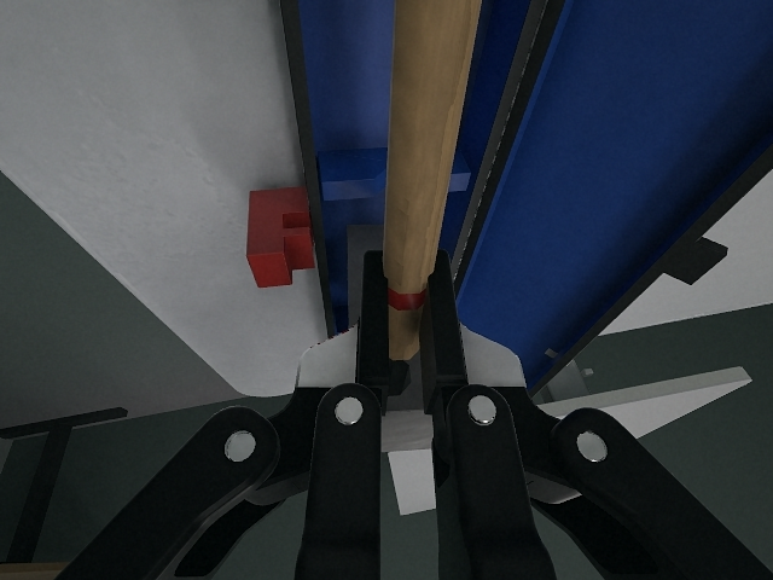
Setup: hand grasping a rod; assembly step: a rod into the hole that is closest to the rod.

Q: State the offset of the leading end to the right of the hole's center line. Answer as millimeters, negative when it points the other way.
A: 1.5

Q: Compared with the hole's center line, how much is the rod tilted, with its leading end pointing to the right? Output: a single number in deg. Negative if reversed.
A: 3

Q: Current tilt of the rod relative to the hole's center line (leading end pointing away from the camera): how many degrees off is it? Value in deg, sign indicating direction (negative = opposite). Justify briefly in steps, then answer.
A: If it were straight, the rod would be seen about 28° from end-on
It's seen about 36° from end-on
Its rear end leans 36 - 28 = 8° further from the camera, so its leading end points nearer to the camera
=> -8

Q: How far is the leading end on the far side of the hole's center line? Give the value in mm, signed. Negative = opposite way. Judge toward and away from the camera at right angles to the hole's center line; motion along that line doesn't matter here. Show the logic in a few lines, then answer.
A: Leading end at (398, 345), hole at (388, 374)
Gap along the axis ≈ 13.4 mm
Pushed straight in, it lands at (395, 363)
Its miss has a component of 12.0 px further from the camera
Scale that way ≈ 2.78 px/mm
Offset = 12.0 / 2.78 = 4.3 mm
=> 4.3

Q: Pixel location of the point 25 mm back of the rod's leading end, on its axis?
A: (405, 287)

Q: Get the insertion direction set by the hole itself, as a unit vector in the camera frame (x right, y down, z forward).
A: [-0.07, 0.59, 0.81]

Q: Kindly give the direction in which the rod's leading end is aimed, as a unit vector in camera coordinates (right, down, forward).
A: [-0.04, 0.70, 0.71]

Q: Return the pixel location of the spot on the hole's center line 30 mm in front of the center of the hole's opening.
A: (396, 328)

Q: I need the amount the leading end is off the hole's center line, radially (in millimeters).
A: 4.6
